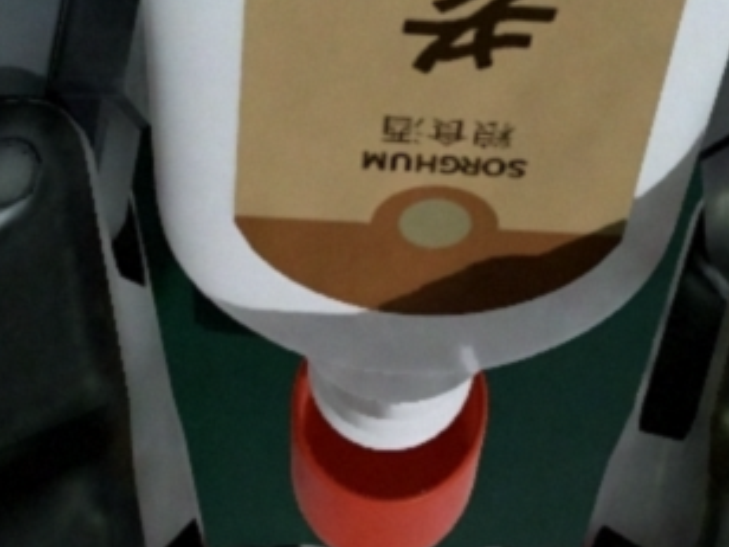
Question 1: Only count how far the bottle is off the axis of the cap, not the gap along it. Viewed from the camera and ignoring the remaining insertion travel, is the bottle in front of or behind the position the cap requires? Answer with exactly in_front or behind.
behind

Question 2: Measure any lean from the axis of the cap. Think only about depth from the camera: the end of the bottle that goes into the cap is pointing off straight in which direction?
Away from the camera

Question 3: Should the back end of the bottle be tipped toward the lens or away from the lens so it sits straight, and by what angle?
Away from the lens, 1.7°

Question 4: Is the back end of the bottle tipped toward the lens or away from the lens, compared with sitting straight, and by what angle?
Toward the lens, 1.7°
